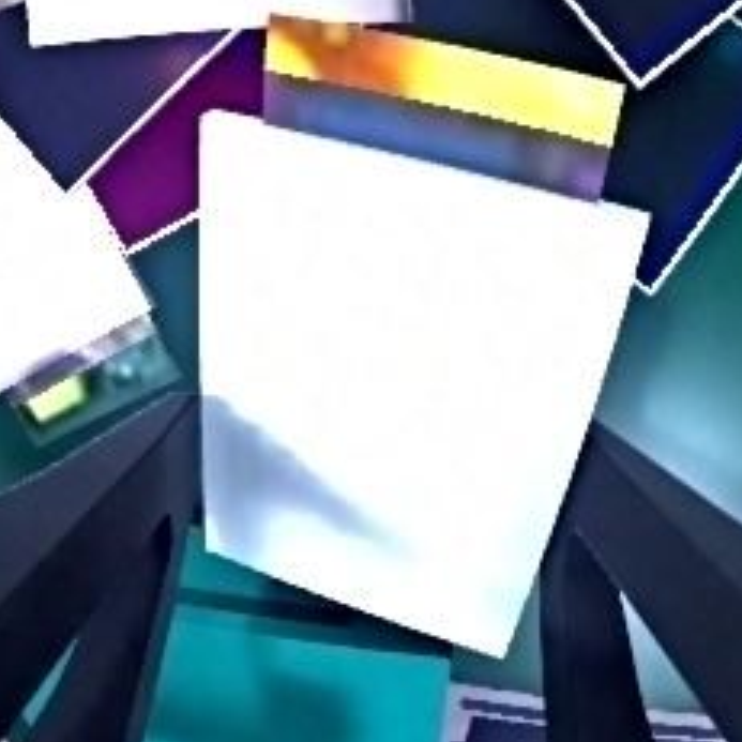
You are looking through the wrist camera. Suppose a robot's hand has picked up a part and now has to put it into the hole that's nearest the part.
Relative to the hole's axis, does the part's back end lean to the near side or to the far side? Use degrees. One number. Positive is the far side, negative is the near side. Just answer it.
-1
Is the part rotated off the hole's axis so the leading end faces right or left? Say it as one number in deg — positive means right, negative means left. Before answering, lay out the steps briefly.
Leading end at (352, 599)
50 mm back along its center line: (401, 283)
If it were straight, that would be at (341, 279)
The difference has a component of 57.7 px right
At about 9.95 px/mm, that's 57.7 / 9.95 = 5.8 mm
Its back end leans asin(5.8 / 50) = 7° that way, so its leading end points left
Final answer: -7
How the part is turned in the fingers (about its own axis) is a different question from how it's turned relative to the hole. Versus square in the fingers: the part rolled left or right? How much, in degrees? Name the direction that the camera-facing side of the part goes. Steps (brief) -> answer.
Across its leading end, its midline runs from (213, 544) to (501, 651)
Square in the fingers, that would run from (196, 580) to (506, 611)
So it's rolled about 19° left
Final answer: 19° left
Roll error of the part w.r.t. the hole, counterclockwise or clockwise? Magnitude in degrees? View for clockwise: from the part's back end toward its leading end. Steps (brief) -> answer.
Across its leading end, its midline runs from (213, 544) to (501, 651)
Matched to the hole, that would run from (200, 567) to (506, 625)
So it's rolled about 12° clockwise
Final answer: 12° clockwise
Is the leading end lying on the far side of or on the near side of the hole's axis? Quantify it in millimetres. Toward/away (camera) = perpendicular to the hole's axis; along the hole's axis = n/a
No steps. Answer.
11.7 mm to the near side
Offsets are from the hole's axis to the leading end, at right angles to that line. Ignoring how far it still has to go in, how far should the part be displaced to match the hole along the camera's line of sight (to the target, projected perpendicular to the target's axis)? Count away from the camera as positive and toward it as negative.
+11.7 mm
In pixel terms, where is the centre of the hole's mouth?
(210, 599)
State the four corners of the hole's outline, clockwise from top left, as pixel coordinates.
(83, 568), (356, 610), (352, 628), (76, 584)
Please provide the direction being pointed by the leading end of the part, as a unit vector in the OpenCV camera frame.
[-0.09, 0.83, 0.55]
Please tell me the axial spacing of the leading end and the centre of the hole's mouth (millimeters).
10.6
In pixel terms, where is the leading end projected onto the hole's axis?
(200, 555)
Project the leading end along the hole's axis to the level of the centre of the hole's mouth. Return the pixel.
(353, 643)
